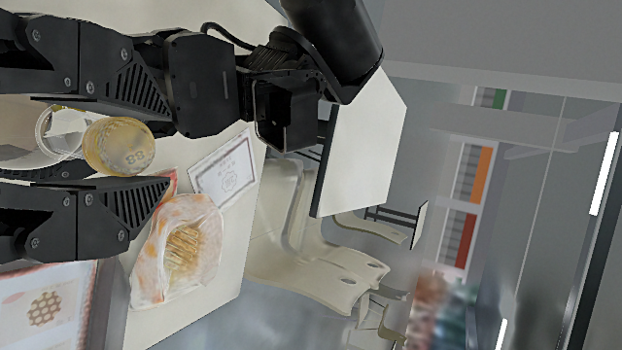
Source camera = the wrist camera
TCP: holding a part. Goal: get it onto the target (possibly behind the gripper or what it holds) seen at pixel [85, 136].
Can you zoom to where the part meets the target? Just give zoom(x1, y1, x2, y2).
zoom(40, 90, 160, 210)
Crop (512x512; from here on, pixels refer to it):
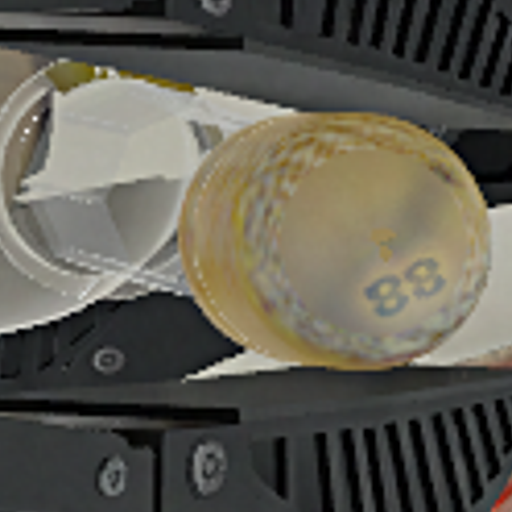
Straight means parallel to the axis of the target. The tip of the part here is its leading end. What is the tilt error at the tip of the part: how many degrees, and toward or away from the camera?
17° away from the camera
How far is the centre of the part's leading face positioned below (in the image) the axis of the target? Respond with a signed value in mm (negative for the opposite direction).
2
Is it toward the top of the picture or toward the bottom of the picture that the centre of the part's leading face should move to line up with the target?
Up
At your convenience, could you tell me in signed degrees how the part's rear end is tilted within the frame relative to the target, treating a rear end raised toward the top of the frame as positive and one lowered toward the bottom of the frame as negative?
+4°
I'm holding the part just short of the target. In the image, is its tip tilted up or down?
Down
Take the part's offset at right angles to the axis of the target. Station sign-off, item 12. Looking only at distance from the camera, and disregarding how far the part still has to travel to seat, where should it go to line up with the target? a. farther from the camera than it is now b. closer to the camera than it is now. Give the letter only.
b
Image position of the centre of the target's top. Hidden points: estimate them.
[193, 197]
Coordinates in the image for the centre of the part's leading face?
[312, 239]
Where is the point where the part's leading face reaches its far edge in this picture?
[432, 262]
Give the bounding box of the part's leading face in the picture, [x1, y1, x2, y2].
[175, 113, 433, 363]
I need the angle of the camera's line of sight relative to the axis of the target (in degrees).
37
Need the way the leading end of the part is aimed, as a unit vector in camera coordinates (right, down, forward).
[-0.78, -0.07, 0.62]
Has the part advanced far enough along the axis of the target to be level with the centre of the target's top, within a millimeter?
No
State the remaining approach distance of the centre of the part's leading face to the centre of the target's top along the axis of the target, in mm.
18 mm
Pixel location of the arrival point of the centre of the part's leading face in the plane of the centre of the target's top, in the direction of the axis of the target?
[213, 217]
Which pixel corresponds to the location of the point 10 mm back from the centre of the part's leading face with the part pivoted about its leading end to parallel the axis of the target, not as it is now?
[372, 252]
